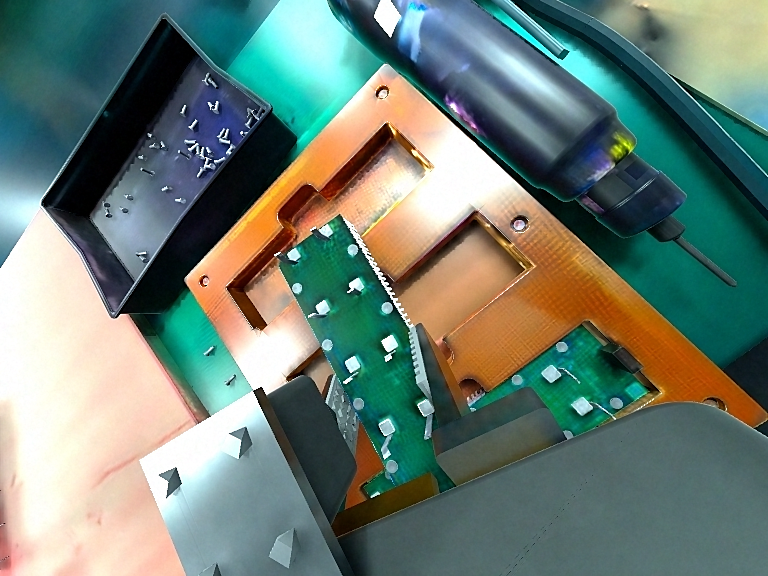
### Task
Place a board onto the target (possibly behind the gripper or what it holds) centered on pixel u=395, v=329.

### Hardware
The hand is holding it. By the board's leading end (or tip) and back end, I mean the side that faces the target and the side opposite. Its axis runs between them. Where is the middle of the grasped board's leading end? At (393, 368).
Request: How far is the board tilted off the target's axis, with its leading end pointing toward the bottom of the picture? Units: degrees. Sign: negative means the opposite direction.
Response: -1
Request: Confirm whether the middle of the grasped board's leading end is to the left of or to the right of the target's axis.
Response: Right
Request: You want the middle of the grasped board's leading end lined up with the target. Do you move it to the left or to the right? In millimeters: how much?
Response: 3.3 mm left
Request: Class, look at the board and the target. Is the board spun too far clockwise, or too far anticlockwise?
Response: clockwise
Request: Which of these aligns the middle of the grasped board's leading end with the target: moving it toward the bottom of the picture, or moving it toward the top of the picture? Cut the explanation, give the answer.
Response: Up
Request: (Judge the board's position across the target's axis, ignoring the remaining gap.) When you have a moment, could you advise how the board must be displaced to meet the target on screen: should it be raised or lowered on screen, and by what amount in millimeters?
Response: Raised, 19.0 mm
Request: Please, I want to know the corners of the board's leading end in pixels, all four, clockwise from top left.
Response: (295, 266), (353, 225), (517, 498), (438, 530)
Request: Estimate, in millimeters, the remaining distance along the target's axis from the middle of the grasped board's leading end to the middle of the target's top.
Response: Unclear from nearly end-on: about 14 to 31 mm. A side view would settle it.
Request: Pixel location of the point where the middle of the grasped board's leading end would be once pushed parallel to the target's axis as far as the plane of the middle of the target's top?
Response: (400, 359)
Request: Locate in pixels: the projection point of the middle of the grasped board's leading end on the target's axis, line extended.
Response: (387, 333)
